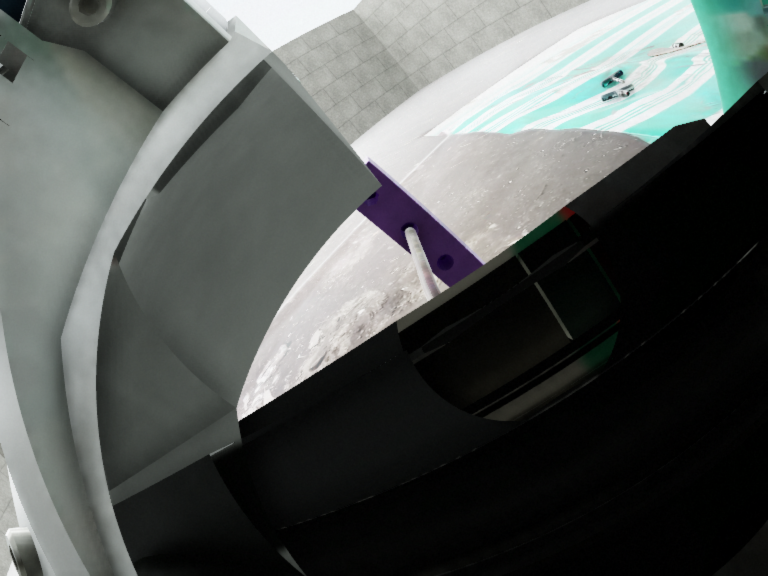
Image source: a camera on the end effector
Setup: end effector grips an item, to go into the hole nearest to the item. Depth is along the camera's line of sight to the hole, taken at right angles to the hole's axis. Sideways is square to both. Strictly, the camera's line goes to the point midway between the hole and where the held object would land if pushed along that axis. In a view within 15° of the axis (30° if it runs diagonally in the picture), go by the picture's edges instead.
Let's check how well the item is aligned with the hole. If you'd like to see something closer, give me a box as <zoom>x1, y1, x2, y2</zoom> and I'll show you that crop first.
<zoom>350, 200, 450, 300</zoom>
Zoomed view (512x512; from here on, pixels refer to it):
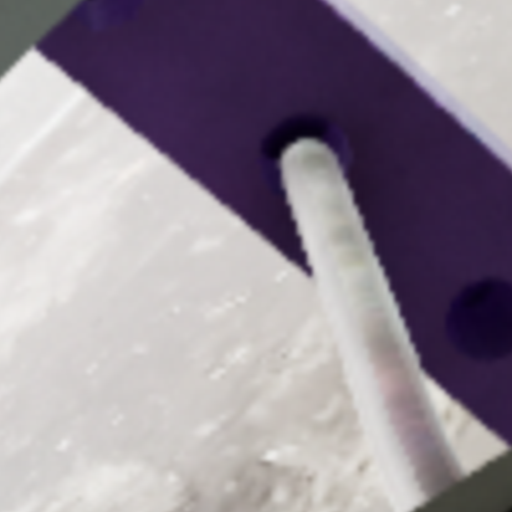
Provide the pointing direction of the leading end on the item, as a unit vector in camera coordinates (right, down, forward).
[-0.09, -0.49, 0.86]
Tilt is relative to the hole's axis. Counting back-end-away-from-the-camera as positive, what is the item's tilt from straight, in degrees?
3.6 degrees
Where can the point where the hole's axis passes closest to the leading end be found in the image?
(305, 160)
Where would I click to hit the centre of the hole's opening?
(304, 159)
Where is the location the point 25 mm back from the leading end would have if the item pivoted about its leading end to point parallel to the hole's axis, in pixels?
(334, 220)
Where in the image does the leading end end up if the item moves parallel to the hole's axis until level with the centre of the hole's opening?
(304, 157)
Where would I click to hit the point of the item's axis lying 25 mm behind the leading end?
(335, 233)
